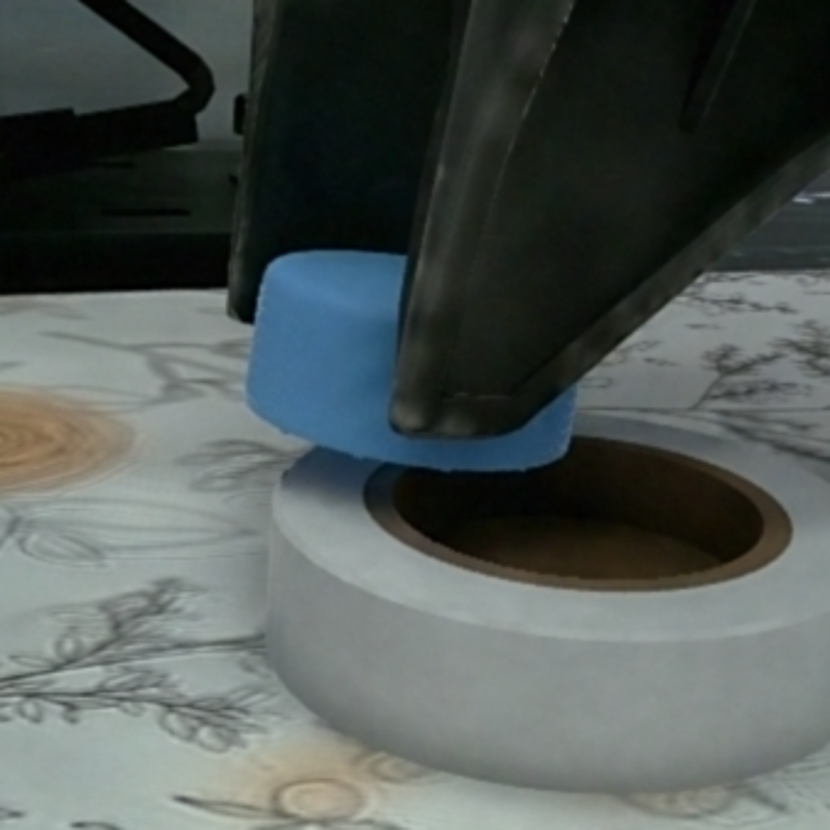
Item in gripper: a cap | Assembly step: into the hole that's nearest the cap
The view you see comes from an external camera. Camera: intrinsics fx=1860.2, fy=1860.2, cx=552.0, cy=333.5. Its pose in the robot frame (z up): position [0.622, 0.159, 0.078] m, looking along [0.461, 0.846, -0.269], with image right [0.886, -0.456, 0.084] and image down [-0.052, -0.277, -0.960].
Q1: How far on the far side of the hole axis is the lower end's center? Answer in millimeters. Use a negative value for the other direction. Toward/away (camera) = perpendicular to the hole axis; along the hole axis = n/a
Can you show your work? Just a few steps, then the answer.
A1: Lower end at (406, 421), hole at (577, 504)
Gap along the axis ≈ 4.1 mm
Pushed straight in, it lands at (404, 459)
Its miss has a component of 31.3 px to the far side
Scale that way ≈ 3.54 px/mm
Offset = 31.3 / 3.54 = 8.8 mm
So: +8.8
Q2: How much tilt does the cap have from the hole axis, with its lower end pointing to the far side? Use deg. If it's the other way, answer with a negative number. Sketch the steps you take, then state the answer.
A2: Lower end at (406, 421)
10 mm back along its center line: (422, 324)
If it were straight, that would be at (413, 324)
The difference has a component of 1.9 px to the far side
At about 2.78 px/mm, that's 1.9 / 2.78 = 0.7 mm
Its back end leans asin(0.7 / 10) = 4° that way, so its lower end points to the near side
So: -4
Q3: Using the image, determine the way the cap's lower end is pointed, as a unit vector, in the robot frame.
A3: [-0.11, -0.02, -0.99]
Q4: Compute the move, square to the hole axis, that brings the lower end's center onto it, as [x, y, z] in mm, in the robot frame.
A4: [11.4, -15.7, 0.0]
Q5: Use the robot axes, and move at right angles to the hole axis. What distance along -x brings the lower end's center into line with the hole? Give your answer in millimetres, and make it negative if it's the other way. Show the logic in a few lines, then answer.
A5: Move right ≈ 17.3 mm, along [0.89, -0.45, 0.00]
Move to the far side ≈ -8.8 mm, along [0.45, 0.89, 0.00]
x: 17.3 × 0.89 + -8.8 × 0.45 = 11.4 mm
So: -11.4
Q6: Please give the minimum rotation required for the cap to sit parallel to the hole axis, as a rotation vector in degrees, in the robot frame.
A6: [1, -6, 0]
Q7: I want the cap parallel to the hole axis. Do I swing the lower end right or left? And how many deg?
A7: Right, 5°
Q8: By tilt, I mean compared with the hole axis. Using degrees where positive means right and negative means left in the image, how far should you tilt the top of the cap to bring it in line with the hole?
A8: -5°
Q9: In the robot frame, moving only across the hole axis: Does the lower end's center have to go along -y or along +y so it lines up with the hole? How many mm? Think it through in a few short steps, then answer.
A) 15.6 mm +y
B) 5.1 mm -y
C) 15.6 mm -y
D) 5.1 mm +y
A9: Move right ≈ 17.3 mm, along [0.89, -0.45, 0.00]
Move to the far side ≈ -8.8 mm, along [0.45, 0.89, 0.00]
y: 17.3 × -0.45 + -8.8 × 0.89 = -15.6 mm
So: C
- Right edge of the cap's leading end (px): (567, 448)
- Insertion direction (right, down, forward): [-0.08, 0.96, 0.27]
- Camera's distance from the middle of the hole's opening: 17.9 cm
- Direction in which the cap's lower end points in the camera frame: [-0.17, 0.96, 0.20]
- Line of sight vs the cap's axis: 75°
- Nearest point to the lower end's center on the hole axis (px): (581, 464)
